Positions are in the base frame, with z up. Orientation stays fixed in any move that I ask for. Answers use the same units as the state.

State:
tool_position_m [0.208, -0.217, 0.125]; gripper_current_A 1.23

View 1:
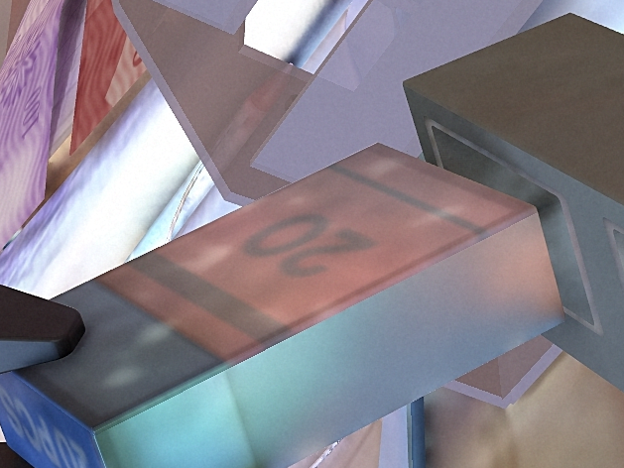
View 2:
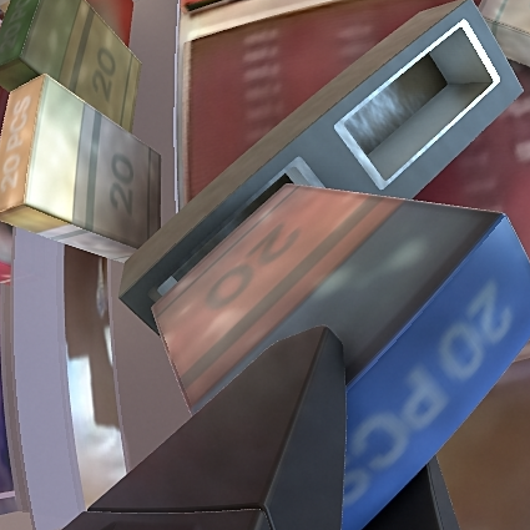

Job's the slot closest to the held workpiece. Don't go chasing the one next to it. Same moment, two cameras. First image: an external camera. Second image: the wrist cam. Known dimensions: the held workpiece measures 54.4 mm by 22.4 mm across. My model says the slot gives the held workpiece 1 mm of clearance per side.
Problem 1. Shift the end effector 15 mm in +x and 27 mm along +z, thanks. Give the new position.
[0.223, -0.217, 0.152]
